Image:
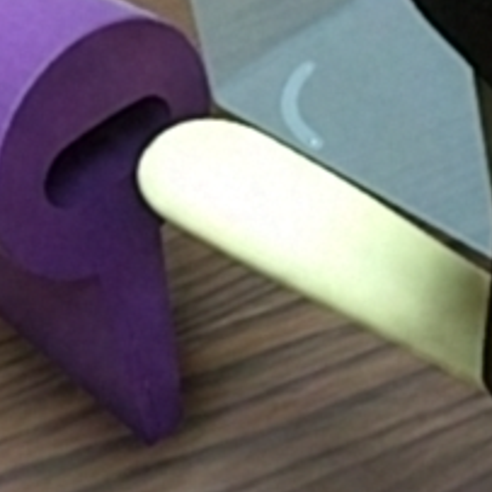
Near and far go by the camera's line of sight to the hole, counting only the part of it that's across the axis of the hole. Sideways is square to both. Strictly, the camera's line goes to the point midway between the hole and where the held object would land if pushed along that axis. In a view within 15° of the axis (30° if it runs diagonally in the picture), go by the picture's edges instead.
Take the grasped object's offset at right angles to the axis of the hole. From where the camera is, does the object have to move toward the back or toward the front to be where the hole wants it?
front
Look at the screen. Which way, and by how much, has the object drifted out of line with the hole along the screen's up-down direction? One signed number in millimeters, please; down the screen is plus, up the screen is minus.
-5.0 mm
